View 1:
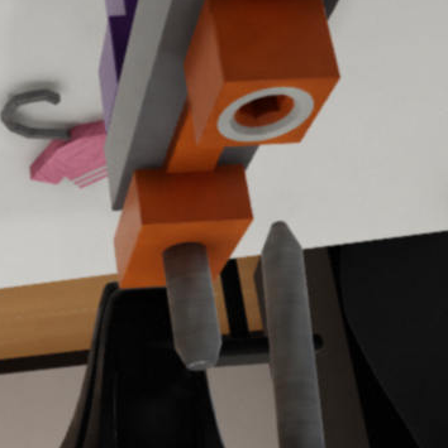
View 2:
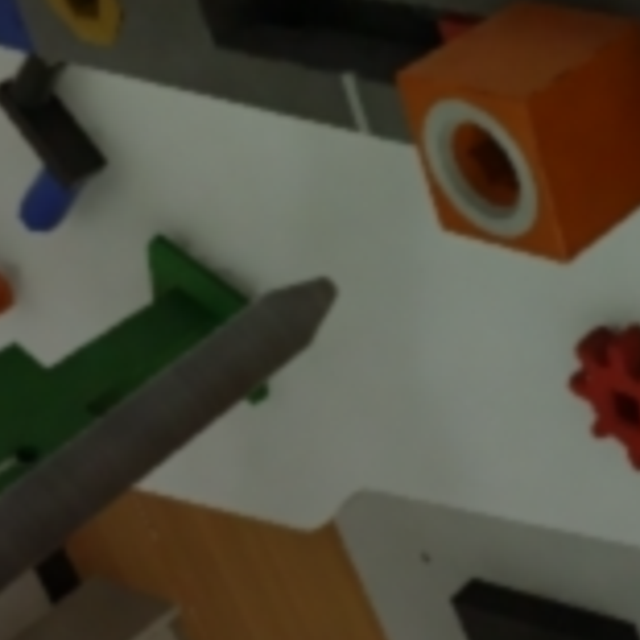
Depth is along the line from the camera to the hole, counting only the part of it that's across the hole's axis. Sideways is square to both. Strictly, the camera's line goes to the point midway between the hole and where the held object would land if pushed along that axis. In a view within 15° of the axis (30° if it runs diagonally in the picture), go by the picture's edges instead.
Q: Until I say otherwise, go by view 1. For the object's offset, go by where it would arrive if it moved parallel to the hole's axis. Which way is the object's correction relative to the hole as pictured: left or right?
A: Right
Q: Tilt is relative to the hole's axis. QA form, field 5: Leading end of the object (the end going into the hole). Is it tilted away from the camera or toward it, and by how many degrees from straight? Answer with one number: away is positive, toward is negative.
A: 5°
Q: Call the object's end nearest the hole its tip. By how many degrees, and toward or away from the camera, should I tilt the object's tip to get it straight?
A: 5 degrees, toward the camera.
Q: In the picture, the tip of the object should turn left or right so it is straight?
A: left
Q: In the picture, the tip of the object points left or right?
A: right
